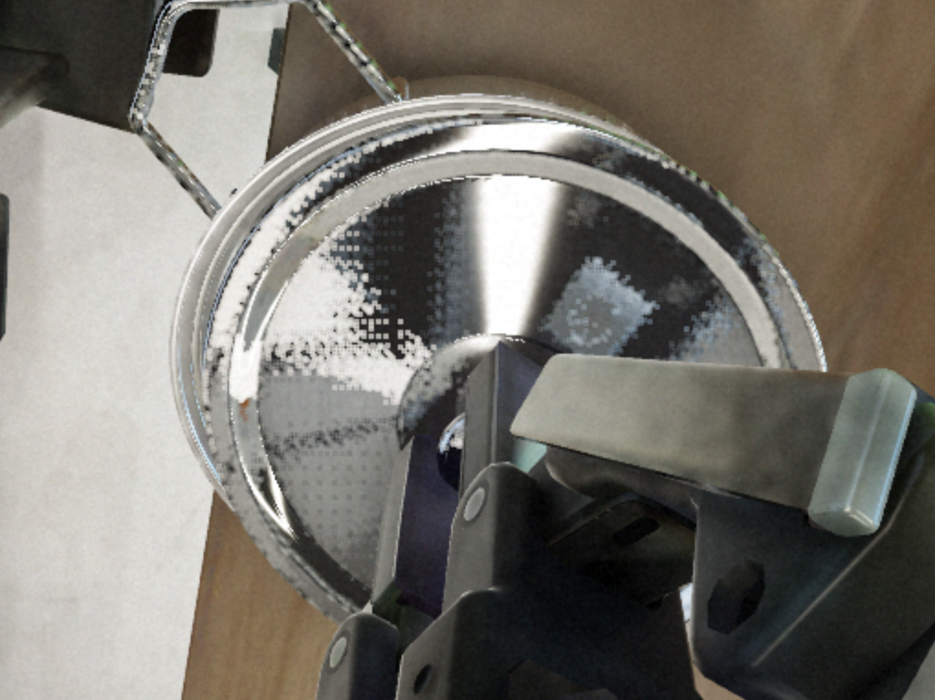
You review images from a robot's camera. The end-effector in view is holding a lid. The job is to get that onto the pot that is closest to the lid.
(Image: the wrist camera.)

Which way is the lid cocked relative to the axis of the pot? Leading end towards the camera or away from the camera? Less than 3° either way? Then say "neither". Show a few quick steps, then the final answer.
Leading end at (505,427)
10 mm back along its center line: (496,456)
If it were straight, that would be at (507,464)
The difference has a component of 7.2 px towards the camera
At about 5.39 px/mm, that's 7.2 / 5.39 = 1.3 mm
Its tail end leans asin(1.3 / 10) = 7° that way, so its leading end points away from the camera
So: Away
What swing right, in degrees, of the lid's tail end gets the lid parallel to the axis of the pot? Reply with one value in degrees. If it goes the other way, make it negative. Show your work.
Leading end at (505,427)
10 mm back along its center line: (496,456)
If it were straight, that would be at (507,464)
The difference has a component of 10.4 px left
At about 6.66 px/mm, that's 10.4 / 6.66 = 1.6 mm
Its tail end leans asin(1.6 / 10) = 9° that way, so its leading end points right
So: 9
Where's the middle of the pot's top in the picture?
(472,389)
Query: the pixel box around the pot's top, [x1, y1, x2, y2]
[171, 94, 773, 611]
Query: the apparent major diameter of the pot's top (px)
606
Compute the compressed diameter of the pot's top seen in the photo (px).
514
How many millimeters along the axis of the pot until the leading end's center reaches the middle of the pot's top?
10.8 mm
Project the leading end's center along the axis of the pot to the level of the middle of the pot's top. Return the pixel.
(504,389)
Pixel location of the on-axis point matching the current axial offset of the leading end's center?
(471,426)
